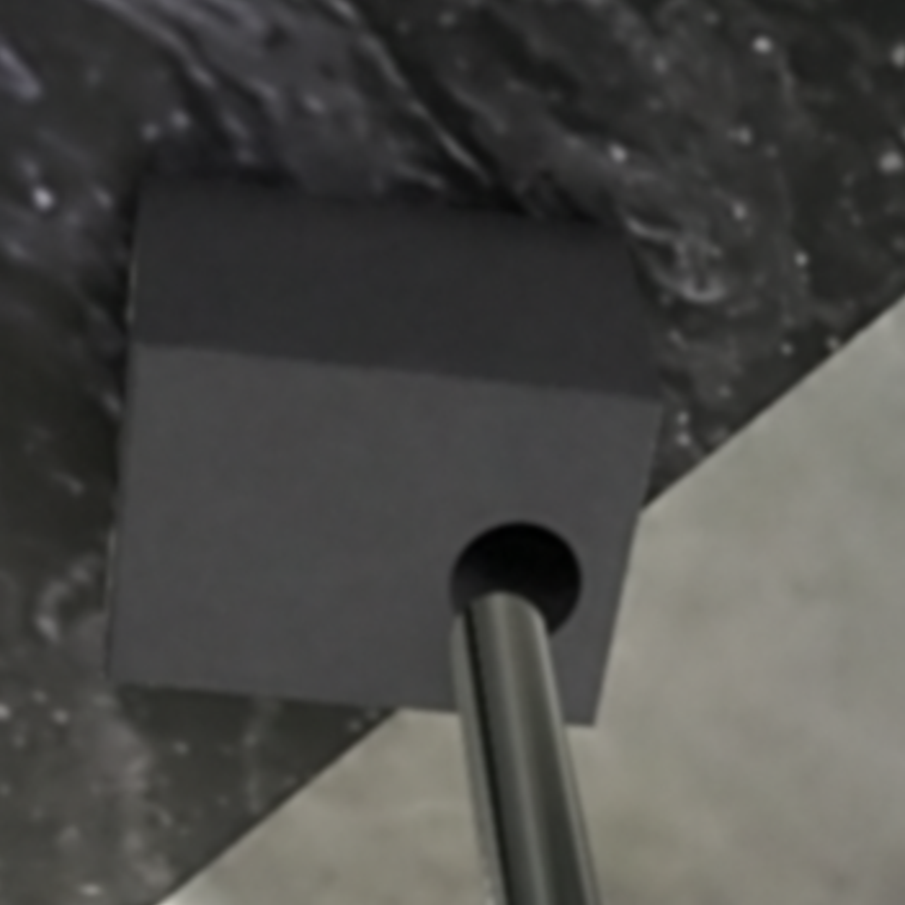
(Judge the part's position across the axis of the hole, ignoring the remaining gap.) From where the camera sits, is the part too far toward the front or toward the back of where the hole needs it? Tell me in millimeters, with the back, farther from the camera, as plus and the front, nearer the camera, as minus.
+2.7 mm
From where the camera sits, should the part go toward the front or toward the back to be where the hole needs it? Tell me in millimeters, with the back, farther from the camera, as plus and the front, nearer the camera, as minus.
-2.7 mm
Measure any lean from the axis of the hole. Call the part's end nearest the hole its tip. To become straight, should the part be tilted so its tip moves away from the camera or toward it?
It should be tilted so its tip moves toward the camera.
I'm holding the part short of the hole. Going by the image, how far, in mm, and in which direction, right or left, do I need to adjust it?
2.6 mm, right
